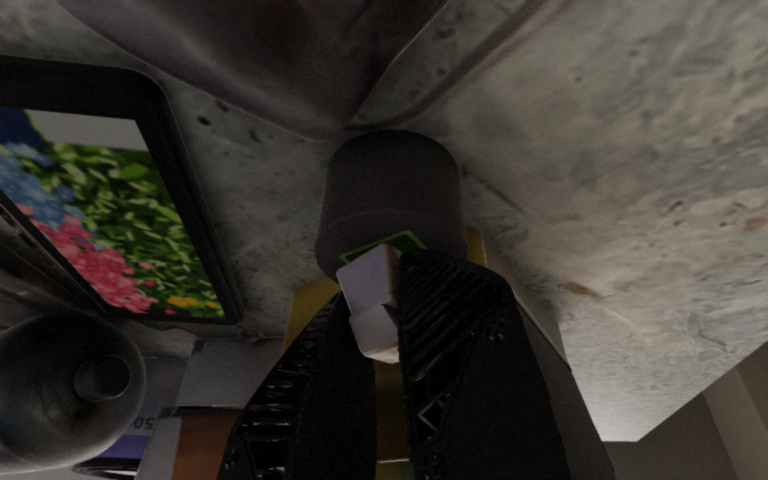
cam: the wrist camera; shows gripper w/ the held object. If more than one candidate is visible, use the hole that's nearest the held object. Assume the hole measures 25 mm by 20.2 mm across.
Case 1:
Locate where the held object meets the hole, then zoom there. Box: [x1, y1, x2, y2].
[270, 170, 540, 440]
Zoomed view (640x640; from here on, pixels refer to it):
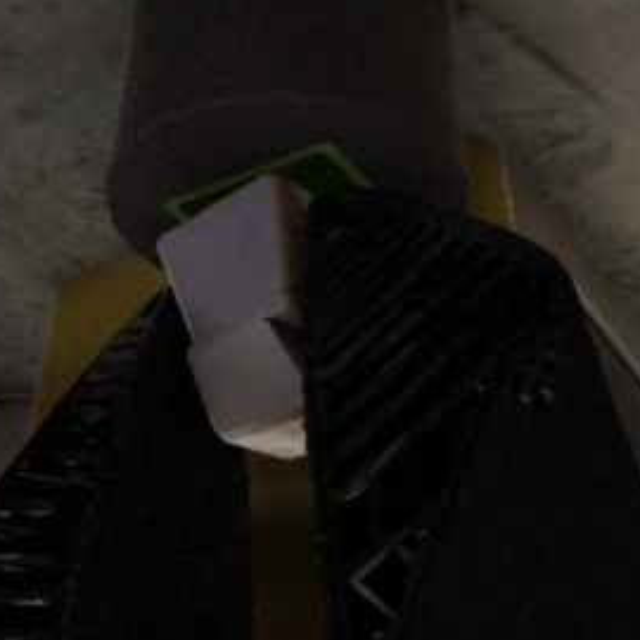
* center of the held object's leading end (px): (256, 225)
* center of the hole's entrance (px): (285, 213)
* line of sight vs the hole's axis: 56.5°
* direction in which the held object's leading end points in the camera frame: [-0.09, -0.81, 0.58]
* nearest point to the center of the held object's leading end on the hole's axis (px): (285, 241)
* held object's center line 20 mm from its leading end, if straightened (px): (250, 357)
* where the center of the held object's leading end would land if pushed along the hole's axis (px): (257, 196)

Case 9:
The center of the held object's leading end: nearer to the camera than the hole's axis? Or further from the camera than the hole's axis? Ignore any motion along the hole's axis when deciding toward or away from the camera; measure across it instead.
nearer

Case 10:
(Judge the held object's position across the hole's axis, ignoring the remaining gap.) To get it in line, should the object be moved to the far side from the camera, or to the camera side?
To the far side from the camera, 4.1 mm.

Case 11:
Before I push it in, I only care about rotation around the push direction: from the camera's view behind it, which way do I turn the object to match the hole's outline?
Clockwise

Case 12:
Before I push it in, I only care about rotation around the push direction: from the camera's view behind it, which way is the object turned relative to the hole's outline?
Counterclockwise

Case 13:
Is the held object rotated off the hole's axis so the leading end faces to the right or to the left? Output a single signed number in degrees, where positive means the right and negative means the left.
-6.7

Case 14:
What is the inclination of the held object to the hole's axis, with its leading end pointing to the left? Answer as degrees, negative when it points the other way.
6.7

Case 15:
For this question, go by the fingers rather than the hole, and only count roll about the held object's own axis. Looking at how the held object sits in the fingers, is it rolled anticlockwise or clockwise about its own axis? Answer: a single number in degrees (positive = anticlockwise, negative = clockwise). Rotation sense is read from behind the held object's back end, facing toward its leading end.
7.4
